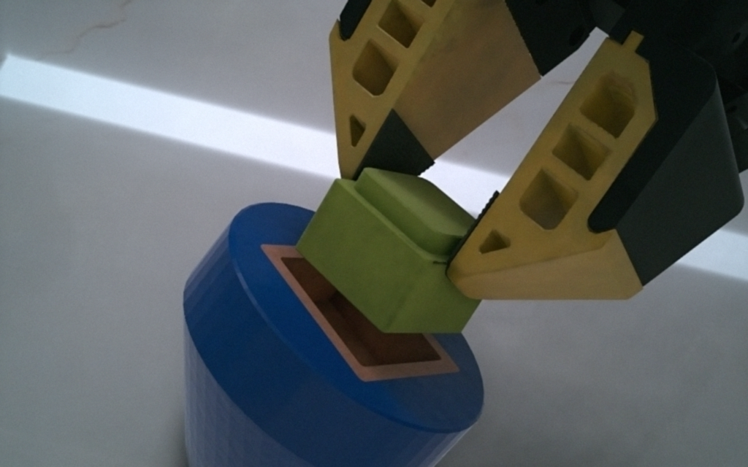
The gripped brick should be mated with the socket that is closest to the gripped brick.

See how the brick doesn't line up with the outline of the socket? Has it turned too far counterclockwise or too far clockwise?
clockwise
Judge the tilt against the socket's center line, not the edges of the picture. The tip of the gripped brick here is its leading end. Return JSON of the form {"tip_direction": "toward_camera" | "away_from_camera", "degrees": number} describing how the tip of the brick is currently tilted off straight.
{"tip_direction": "toward_camera", "degrees": 4.3}
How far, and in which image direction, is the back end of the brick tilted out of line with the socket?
8.4° to the left
